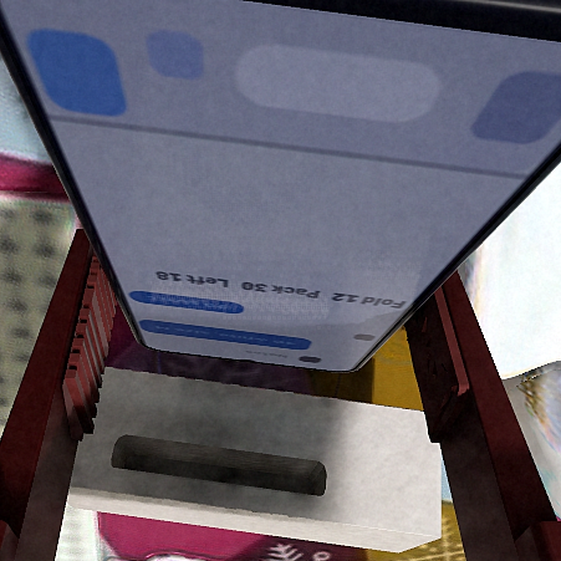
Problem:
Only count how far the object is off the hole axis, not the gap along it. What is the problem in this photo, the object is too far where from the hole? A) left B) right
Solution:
B

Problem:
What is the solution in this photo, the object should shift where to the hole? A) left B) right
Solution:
A

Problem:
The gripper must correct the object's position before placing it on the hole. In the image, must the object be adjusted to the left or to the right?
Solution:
To the left

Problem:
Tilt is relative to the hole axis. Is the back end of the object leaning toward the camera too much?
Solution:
Yes

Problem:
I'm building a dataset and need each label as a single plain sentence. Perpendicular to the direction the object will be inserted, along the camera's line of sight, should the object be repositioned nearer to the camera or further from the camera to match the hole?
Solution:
It should be repositioned nearer to the camera.

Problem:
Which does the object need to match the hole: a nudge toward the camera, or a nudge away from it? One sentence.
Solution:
It needs a nudge toward the camera.
